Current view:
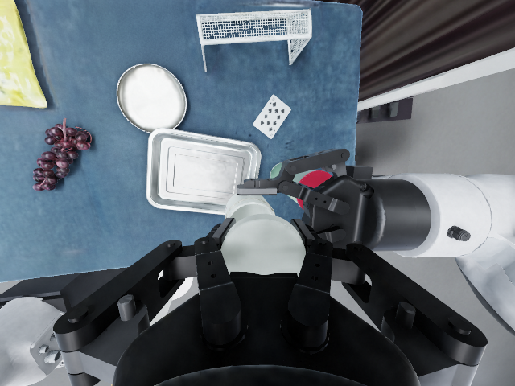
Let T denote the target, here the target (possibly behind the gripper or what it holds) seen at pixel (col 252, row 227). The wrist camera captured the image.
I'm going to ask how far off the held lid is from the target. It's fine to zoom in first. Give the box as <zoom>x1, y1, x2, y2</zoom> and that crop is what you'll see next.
<zoom>190, 140, 350, 300</zoom>
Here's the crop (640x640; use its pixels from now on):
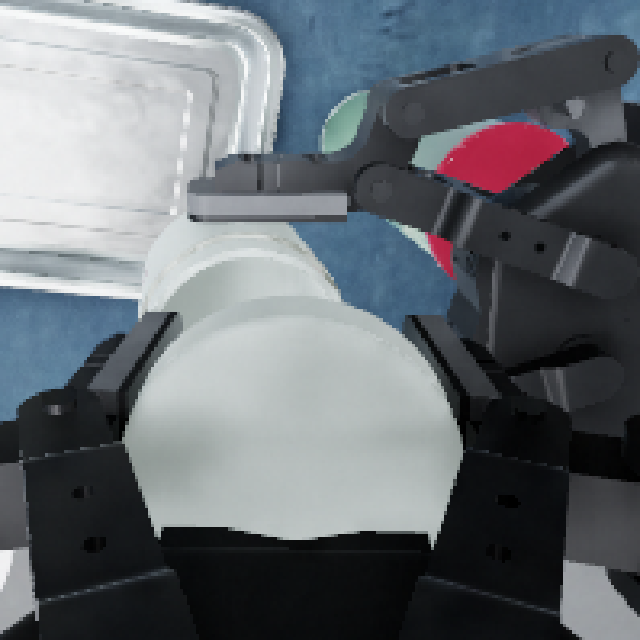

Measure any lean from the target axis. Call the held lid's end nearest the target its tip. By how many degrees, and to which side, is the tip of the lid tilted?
10° to the right

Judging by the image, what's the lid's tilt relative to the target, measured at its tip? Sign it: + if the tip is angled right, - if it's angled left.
10°

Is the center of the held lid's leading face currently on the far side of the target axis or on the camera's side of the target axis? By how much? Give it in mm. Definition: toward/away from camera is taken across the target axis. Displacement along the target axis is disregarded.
1.0 mm to the far side

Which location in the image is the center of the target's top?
(248, 350)

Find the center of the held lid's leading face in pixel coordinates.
(291, 445)

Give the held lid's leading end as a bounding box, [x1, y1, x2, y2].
[132, 294, 452, 582]

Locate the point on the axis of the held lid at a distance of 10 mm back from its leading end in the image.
(291, 480)

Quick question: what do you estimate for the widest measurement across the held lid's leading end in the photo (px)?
321

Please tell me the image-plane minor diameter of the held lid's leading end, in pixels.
287

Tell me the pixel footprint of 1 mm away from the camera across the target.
4.3

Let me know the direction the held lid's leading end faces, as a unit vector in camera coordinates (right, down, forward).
[0.03, -0.23, 0.97]

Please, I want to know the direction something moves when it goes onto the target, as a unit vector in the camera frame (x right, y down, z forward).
[-0.15, -0.23, 0.96]

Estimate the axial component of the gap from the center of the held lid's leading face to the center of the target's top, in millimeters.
39.1

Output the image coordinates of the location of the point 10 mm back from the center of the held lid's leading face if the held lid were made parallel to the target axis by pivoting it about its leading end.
(303, 479)

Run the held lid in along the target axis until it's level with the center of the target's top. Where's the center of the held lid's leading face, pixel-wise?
(259, 351)
